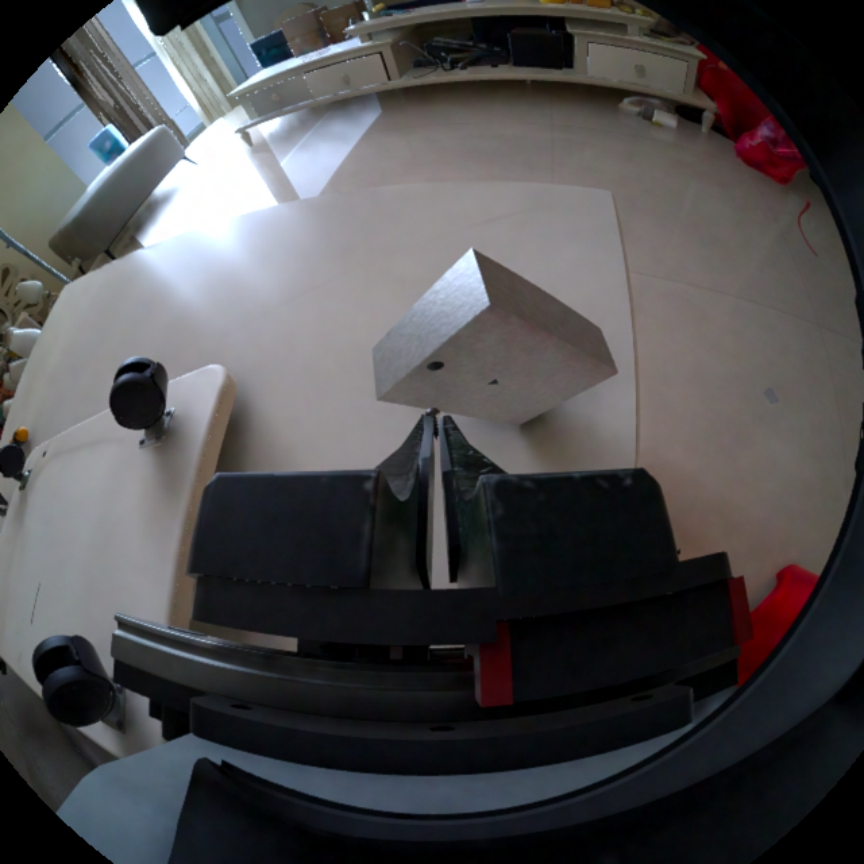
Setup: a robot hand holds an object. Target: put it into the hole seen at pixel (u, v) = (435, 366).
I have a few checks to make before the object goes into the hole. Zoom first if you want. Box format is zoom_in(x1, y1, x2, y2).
zoom_in(370, 310, 510, 450)
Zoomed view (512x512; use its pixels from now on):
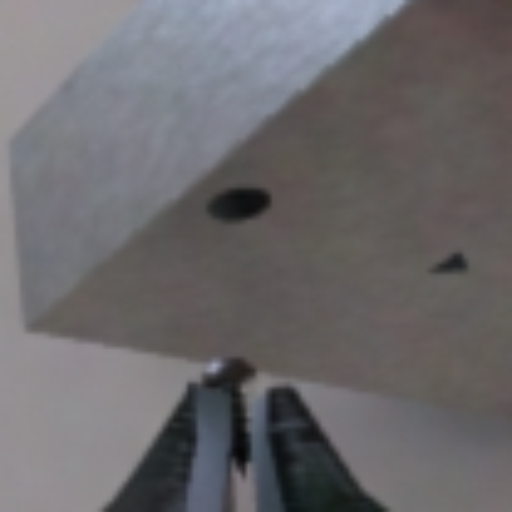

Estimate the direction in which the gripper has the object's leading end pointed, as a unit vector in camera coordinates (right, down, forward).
[-0.16, -0.98, 0.14]

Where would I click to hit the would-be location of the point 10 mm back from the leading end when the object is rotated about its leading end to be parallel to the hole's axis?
[239, 447]

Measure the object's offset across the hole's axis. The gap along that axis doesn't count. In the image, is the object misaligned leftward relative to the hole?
Yes

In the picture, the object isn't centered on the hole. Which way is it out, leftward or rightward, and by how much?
Leftward, 4 mm

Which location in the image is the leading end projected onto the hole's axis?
[257, 310]

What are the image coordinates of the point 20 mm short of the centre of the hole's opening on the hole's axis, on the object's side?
[268, 376]

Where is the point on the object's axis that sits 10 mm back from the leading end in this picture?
[240, 452]

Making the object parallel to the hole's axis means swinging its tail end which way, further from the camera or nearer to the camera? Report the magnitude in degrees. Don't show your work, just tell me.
nearer, 12°

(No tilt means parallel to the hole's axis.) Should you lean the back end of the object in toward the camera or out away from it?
toward

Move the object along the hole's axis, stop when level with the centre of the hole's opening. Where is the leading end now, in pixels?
[209, 262]

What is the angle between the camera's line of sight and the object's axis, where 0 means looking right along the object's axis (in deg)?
78°

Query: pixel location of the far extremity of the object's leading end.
[227, 368]

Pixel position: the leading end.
[225, 362]

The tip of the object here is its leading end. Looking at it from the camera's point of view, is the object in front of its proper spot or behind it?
behind

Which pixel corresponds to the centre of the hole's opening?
[238, 204]

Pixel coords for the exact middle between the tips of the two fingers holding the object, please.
[235, 379]
